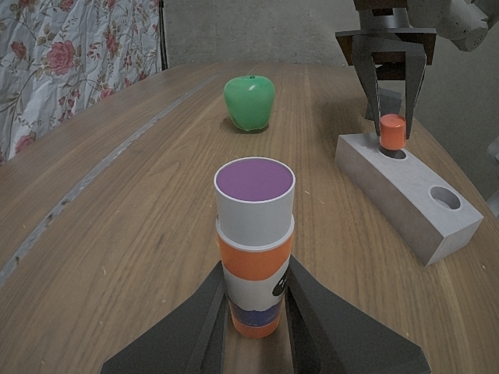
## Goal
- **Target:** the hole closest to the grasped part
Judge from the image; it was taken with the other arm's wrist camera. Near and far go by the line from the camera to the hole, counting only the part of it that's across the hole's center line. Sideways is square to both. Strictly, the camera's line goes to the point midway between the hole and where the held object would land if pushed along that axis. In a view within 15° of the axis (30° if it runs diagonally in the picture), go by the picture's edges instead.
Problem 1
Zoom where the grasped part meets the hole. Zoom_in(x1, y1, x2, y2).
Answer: zoom_in(340, 90, 440, 190)
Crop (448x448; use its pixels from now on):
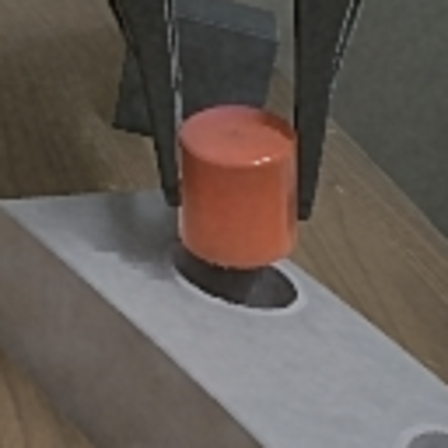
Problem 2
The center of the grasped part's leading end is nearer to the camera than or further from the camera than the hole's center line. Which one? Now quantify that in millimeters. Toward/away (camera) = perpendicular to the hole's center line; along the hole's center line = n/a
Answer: 0 mm
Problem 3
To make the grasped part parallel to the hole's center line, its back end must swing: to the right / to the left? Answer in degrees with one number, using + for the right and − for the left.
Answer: 12
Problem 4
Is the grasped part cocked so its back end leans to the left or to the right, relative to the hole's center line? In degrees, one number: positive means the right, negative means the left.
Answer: -12
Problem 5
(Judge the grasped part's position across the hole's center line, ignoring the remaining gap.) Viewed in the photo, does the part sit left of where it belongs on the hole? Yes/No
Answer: Yes
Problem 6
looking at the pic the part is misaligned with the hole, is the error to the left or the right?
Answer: to the left
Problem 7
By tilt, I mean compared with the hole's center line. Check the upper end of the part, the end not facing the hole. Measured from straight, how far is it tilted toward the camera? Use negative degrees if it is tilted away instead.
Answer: 13°
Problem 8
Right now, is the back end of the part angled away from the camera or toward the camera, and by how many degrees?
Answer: Toward the camera, 13 degrees
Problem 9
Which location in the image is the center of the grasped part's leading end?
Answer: (238, 233)
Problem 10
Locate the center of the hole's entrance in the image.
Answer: (235, 275)
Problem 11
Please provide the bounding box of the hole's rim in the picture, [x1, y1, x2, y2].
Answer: [172, 244, 297, 309]
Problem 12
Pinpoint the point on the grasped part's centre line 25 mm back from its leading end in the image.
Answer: (237, 133)
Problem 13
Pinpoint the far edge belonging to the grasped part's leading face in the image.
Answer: (244, 201)
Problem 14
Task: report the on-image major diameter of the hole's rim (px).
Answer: 130 px
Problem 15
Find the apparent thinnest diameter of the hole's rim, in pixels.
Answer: 53 px
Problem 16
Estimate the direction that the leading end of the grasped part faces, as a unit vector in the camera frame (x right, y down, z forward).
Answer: [0.31, 0.74, 0.60]
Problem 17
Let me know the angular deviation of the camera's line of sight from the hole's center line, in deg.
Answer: 67 degrees
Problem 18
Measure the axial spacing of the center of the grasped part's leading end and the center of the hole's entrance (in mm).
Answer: 10 mm
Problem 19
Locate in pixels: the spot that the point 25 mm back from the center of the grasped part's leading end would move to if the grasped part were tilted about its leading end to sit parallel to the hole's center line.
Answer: (264, 128)
